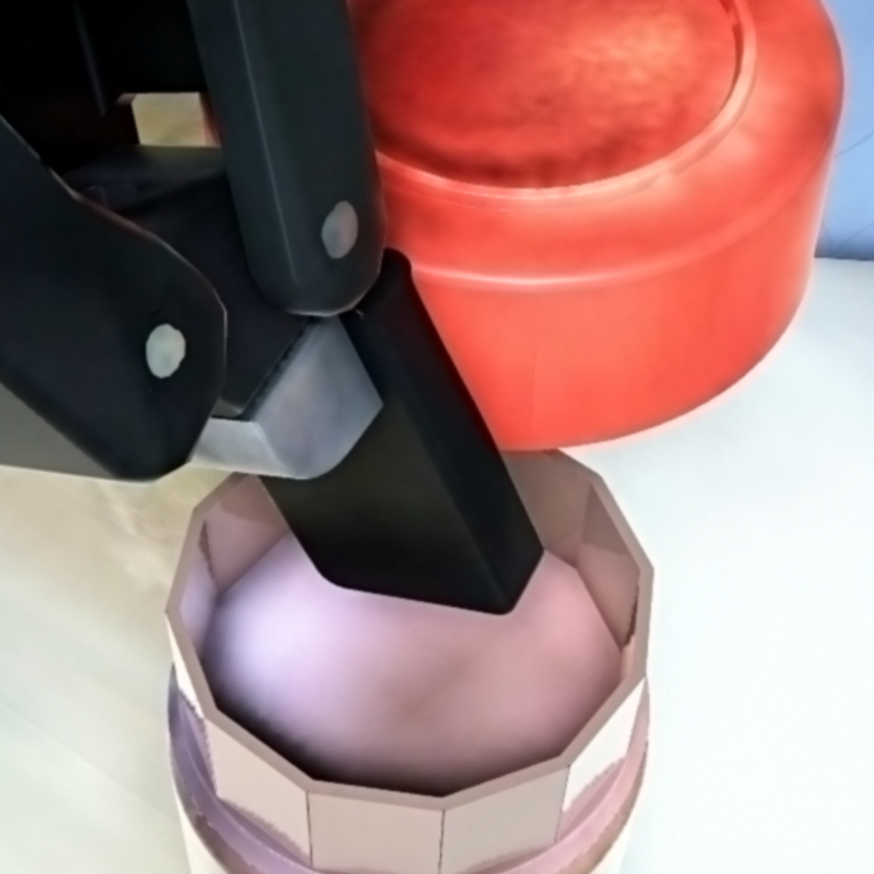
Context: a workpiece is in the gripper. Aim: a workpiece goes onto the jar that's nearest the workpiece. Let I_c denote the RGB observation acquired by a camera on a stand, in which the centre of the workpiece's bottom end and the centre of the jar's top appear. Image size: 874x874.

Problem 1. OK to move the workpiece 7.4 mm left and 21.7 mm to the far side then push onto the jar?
Not yet. That move goes the wrong way. Move the workpiece 7.4 mm left and 21.7 mm to the near side. Then slide it straight on.
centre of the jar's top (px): [412, 589]
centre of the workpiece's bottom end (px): [513, 214]
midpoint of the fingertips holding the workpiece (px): [571, 377]
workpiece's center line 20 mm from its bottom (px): [521, 41]
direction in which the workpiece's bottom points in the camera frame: [0.00, 0.57, 0.82]
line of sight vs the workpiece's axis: 45°
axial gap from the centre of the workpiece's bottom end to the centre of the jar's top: 30.8 mm
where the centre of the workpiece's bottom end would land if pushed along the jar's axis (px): [494, 425]
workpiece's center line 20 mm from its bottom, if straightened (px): [528, 37]
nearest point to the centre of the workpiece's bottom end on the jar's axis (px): [419, 388]
